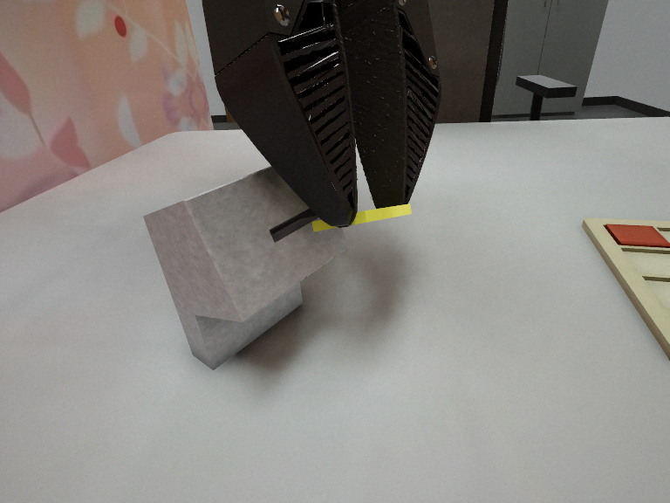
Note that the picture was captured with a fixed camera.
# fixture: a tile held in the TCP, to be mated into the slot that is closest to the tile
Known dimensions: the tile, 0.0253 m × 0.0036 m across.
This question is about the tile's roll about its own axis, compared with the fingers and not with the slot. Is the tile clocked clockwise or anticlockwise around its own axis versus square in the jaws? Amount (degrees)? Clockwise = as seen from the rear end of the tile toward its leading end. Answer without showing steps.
Clockwise, 1°
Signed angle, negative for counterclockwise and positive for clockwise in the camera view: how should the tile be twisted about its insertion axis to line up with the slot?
-16°
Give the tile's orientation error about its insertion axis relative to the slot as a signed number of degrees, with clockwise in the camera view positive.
16°
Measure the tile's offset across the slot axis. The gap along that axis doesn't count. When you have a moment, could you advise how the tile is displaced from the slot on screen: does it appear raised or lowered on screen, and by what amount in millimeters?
Lowered, 3 mm
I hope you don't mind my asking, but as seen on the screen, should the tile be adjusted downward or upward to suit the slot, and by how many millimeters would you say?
Upward, 3 mm
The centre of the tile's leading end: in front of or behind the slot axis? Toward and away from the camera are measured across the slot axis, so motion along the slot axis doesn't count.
Behind
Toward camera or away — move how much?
12 mm toward the camera.
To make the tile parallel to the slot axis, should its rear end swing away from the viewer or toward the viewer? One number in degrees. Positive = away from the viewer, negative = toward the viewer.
-1
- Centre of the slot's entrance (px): (298, 221)
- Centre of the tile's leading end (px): (336, 222)
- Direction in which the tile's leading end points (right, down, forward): [-0.70, 0.08, 0.71]
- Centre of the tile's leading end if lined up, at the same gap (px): (311, 219)
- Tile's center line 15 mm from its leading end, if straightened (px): (366, 217)
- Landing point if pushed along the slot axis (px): (323, 224)
